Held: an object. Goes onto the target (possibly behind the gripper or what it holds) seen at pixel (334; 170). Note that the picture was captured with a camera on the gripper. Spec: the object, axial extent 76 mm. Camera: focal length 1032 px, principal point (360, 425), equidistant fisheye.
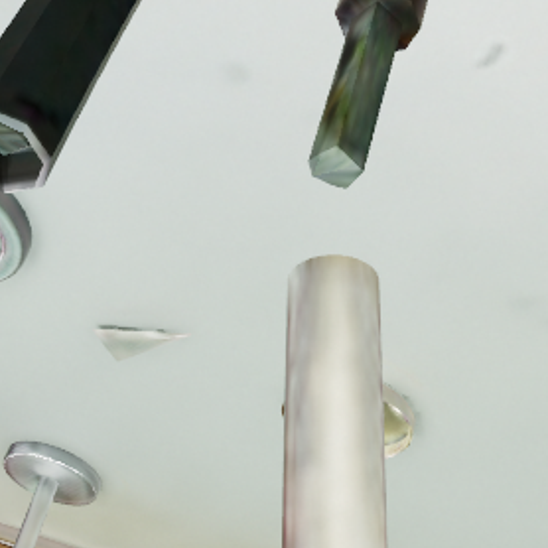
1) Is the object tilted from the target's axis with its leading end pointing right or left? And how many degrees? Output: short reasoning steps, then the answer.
Leading end at (333, 282)
30 mm back along its center line: (334, 486)
If it were straight, that would be at (278, 474)
The difference has a component of 57.4 px right
At about 8.37 px/mm, that's 57.4 / 8.37 = 6.9 mm
Its tail end leans asin(6.9 / 30) = 13° that way, so its leading end points left
Answer: 13° left

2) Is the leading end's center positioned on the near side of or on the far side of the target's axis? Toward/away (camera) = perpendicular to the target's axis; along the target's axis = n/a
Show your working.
Leading end at (333, 282), target at (334, 170)
Gap along the axis ≈ 27.3 mm
Pushed straight on, it lands at (373, 147)
Its miss has a component of 34.0 px to the near side
Scale that way ≈ 4.58 px/mm
Offset = 34.0 / 4.58 = 7.4 mm
Answer: near side

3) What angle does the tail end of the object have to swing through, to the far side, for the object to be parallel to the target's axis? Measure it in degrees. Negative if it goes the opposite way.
-1

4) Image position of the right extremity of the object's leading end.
(378, 287)

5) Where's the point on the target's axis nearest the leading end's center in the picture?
(291, 304)
